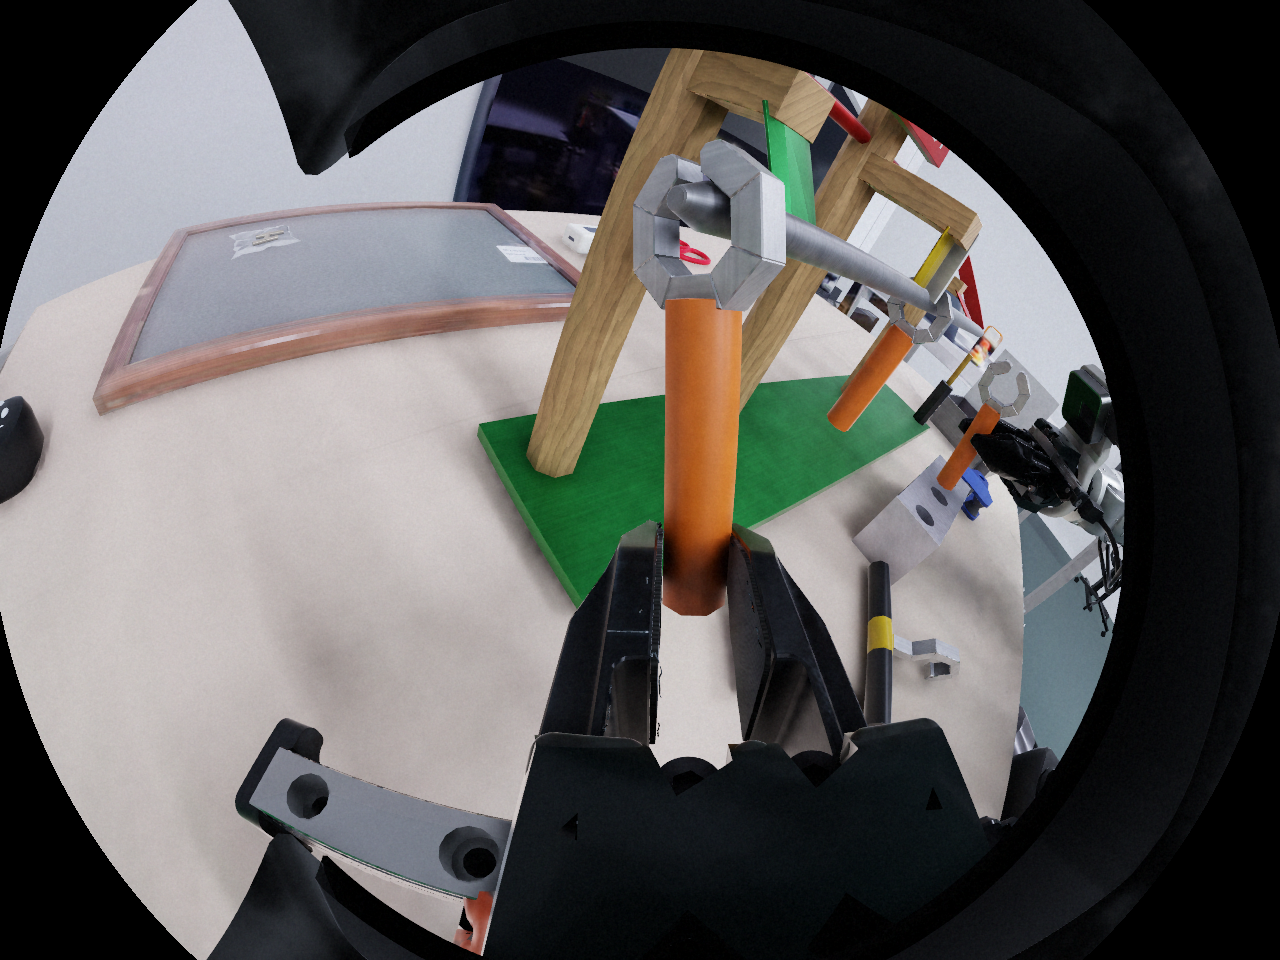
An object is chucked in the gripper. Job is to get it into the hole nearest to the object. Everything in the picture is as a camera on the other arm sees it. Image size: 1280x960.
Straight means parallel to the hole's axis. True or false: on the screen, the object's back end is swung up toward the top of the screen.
True

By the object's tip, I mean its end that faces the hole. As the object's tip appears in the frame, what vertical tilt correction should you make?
Tip tilted up

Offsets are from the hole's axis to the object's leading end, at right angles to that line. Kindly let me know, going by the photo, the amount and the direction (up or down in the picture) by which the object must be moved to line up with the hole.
Down, 4 mm

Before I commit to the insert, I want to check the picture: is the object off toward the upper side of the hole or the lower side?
It's off toward the upper side in the picture.

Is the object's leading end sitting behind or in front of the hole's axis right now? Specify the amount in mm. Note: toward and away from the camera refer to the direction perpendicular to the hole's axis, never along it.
Hard to tell from this view: somewhere between 2 mm in front and 8 mm behind. I'd look again from closer, or from another side.

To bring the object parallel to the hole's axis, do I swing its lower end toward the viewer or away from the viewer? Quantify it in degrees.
toward, 10 degrees
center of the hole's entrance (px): (939, 496)
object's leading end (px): (944, 483)
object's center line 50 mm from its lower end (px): (980, 429)
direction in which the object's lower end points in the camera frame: [-0.14, 0.72, 0.68]
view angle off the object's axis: 63 degrees
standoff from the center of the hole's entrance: 10 mm
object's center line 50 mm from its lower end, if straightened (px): (990, 434)
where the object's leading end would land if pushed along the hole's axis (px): (936, 491)
